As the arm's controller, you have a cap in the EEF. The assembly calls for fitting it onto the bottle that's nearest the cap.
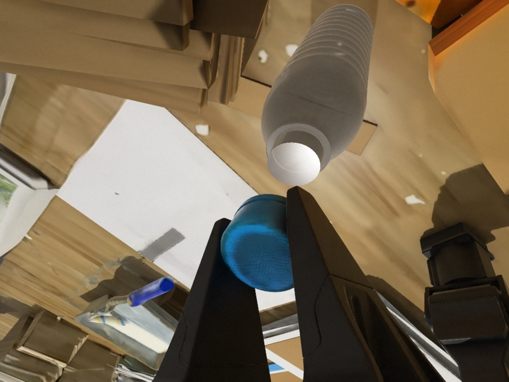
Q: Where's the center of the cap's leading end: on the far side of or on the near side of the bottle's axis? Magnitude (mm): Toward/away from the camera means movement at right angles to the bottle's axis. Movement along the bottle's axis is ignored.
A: near side, 4.5 mm
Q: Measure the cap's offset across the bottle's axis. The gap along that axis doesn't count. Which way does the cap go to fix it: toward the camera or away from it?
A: Away from the camera, 4.5 mm.
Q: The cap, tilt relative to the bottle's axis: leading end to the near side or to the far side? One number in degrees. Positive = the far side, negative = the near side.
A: 9
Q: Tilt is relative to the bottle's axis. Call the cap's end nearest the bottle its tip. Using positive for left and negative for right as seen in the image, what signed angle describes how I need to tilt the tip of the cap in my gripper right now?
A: 7°
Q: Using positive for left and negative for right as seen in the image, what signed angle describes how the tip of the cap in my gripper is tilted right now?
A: -7°
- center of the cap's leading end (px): (275, 231)
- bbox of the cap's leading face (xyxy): [235, 193, 318, 263]
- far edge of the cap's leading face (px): (266, 260)
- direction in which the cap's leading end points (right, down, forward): [0.33, -0.49, 0.81]
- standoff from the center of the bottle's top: 47.5 mm
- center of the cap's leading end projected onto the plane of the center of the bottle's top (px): (294, 157)
